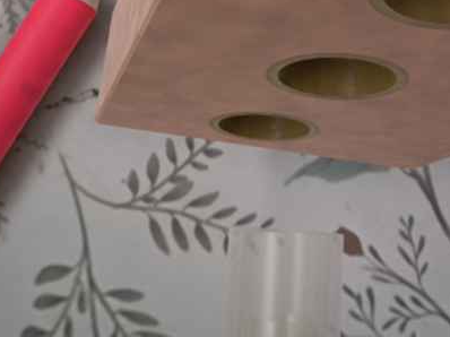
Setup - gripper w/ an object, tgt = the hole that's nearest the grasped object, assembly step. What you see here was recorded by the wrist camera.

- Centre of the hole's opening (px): [336, 78]
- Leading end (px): [286, 230]
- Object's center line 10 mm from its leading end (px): [282, 311]
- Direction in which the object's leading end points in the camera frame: [0.06, -0.96, 0.29]
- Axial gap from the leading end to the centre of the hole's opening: 23.6 mm
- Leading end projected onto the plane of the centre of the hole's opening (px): [294, 63]
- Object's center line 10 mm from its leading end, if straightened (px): [282, 311]

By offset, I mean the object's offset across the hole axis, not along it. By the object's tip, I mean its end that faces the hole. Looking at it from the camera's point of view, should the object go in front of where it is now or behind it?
behind

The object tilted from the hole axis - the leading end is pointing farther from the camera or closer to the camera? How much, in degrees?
8° closer

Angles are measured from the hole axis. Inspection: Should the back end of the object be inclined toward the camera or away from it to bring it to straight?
The back end should be inclined 8° toward the camera.
